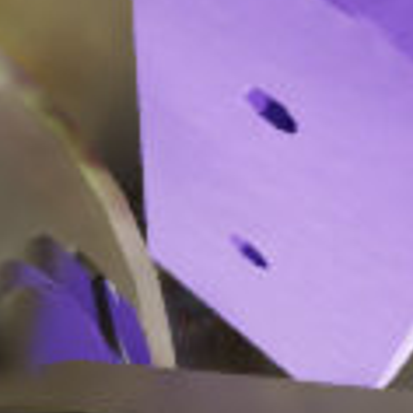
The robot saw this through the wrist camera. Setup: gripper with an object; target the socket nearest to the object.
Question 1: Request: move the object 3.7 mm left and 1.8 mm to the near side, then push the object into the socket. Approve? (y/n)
No. That move goes the wrong way. Tilt the object's rear end 8° to the near side, pivoting on its leading end. Move the object 3.7 mm right and 1.8 mm to the near side. Then slide it straight in.
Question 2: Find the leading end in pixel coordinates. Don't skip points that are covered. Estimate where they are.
[91, 262]
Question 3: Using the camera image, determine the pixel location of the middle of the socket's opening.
[270, 110]
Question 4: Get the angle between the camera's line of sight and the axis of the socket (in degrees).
71°
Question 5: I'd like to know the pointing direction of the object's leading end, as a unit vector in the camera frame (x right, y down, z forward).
[0.69, -0.70, 0.16]
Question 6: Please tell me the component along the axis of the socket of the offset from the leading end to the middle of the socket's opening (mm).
26.5 mm
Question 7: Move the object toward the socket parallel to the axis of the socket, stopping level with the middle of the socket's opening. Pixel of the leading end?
[242, 92]
